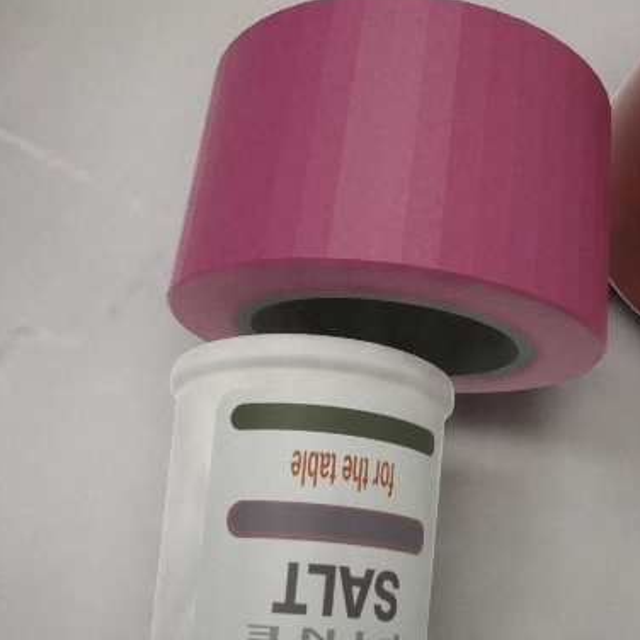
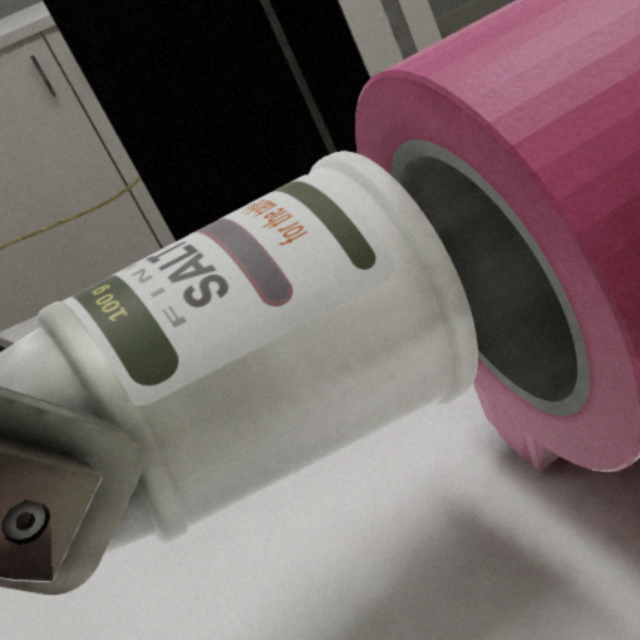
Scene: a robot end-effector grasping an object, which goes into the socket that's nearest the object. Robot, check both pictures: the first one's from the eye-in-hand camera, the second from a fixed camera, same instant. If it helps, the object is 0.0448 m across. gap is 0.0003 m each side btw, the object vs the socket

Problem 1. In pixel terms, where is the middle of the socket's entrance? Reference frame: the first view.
(383, 342)
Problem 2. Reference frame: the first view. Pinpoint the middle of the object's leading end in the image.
(315, 379)
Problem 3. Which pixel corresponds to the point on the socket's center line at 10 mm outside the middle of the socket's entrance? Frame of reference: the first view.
(376, 400)
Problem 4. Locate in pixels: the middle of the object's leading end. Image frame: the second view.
(399, 274)
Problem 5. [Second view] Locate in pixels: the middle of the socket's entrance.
(483, 282)
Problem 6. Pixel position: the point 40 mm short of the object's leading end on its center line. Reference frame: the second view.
(176, 394)
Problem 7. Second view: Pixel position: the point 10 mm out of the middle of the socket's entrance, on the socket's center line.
(433, 314)
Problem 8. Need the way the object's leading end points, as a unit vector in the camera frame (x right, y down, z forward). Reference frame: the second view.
[0.79, -0.45, 0.42]
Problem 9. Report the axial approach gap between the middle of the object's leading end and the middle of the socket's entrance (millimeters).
8.8 mm
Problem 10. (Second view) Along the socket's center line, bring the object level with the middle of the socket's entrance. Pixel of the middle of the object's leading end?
(442, 247)
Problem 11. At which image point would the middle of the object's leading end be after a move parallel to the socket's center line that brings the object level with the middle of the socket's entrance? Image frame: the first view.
(322, 327)
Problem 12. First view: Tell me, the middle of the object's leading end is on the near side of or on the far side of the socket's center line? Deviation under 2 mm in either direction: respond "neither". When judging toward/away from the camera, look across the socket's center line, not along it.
near side
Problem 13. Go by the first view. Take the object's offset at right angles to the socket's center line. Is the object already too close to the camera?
Yes
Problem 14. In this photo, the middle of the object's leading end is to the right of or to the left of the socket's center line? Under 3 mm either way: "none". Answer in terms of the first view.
left
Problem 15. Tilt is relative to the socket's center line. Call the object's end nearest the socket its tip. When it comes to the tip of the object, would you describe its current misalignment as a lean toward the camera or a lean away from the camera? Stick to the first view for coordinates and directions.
Away
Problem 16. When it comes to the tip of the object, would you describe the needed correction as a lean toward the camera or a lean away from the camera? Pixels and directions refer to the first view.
Toward
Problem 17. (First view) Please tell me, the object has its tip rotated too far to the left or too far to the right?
Too far to the left.
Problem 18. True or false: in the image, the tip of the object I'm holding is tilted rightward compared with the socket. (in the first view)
False
